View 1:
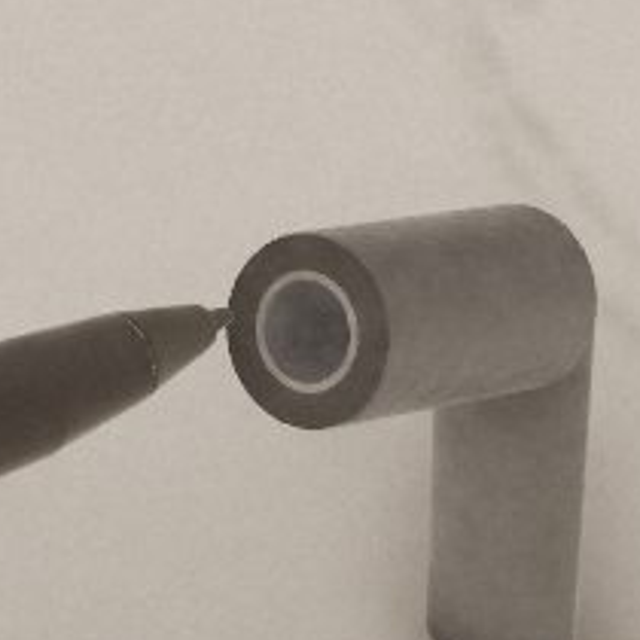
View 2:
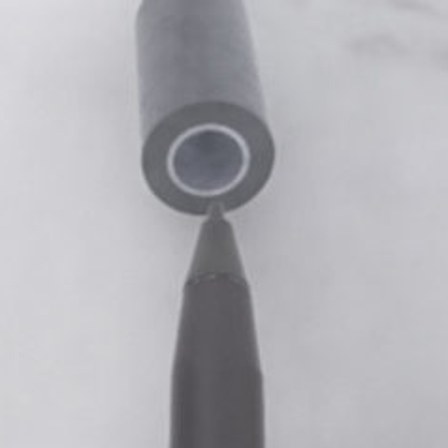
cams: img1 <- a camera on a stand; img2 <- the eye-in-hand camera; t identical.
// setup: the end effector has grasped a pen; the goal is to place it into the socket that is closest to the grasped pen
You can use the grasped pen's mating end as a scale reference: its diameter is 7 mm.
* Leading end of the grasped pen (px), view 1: (231, 313)
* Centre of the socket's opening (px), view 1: (306, 331)
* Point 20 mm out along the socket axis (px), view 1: (156, 356)
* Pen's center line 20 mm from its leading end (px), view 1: (43, 391)
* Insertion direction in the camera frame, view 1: [0.57, -0.08, 0.82]
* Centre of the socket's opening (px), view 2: (208, 161)
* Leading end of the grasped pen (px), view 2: (216, 201)
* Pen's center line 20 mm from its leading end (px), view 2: (216, 364)
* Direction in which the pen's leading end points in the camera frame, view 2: [0.02, -0.90, 0.43]
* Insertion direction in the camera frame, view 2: [-0.04, -0.76, 0.65]
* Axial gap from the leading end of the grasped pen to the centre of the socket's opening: 11.8 mm
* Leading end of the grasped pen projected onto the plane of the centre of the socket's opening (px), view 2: (208, 139)
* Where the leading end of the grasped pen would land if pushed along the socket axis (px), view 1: (318, 299)
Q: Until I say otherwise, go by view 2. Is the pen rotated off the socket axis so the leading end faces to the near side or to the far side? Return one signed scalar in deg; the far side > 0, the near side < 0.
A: -14
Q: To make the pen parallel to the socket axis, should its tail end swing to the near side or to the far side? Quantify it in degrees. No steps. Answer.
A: Near side, 14°
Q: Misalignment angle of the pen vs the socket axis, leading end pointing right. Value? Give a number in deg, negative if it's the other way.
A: 5
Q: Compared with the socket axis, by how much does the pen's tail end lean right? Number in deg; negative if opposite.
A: -5
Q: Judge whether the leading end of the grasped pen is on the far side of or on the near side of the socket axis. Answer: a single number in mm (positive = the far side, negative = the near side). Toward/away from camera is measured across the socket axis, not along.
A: -2.8
